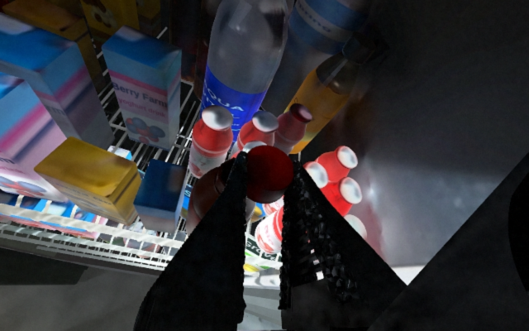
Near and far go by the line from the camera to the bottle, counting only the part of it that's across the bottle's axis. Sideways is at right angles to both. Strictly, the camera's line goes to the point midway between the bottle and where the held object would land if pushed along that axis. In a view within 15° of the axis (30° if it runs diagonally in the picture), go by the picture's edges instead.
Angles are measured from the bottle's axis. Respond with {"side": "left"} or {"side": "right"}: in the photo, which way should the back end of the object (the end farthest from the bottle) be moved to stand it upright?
{"side": "right"}

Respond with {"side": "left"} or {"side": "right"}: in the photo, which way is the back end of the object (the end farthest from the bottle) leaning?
{"side": "left"}

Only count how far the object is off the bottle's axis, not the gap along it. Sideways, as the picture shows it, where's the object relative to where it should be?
Too far right
